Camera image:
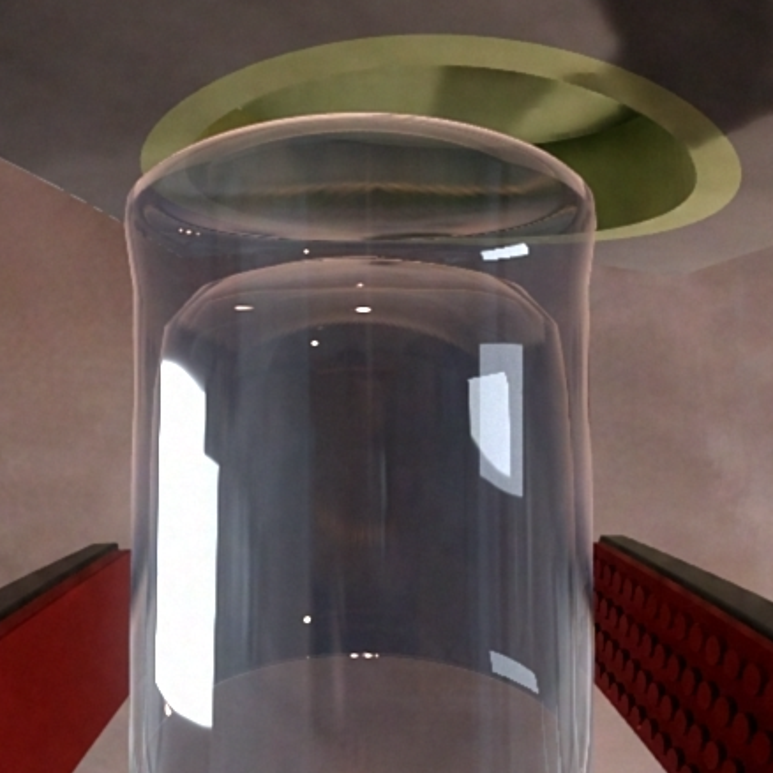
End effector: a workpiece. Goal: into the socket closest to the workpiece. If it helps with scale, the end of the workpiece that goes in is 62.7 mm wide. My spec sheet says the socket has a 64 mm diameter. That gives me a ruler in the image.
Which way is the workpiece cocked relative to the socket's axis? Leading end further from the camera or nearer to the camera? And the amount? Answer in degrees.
0 deg

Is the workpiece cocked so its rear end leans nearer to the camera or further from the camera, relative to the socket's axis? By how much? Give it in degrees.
0 deg

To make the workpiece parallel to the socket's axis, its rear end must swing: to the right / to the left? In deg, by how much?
0 deg

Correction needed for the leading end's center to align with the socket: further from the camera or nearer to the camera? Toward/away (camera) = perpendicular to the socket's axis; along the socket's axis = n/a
nearer

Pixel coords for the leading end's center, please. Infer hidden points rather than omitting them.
x=360, y=196

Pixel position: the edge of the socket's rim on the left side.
x=196, y=189

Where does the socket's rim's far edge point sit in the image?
x=430, y=236

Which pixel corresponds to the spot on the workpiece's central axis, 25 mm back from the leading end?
x=361, y=368

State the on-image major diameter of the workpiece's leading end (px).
461

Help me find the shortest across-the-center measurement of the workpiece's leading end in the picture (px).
140

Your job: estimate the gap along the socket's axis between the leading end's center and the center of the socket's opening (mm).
0.7

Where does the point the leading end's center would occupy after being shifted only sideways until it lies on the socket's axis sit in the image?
x=441, y=184

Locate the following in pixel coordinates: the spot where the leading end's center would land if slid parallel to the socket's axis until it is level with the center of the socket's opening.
x=360, y=192

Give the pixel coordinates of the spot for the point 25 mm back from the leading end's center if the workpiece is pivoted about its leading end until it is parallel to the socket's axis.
x=360, y=368
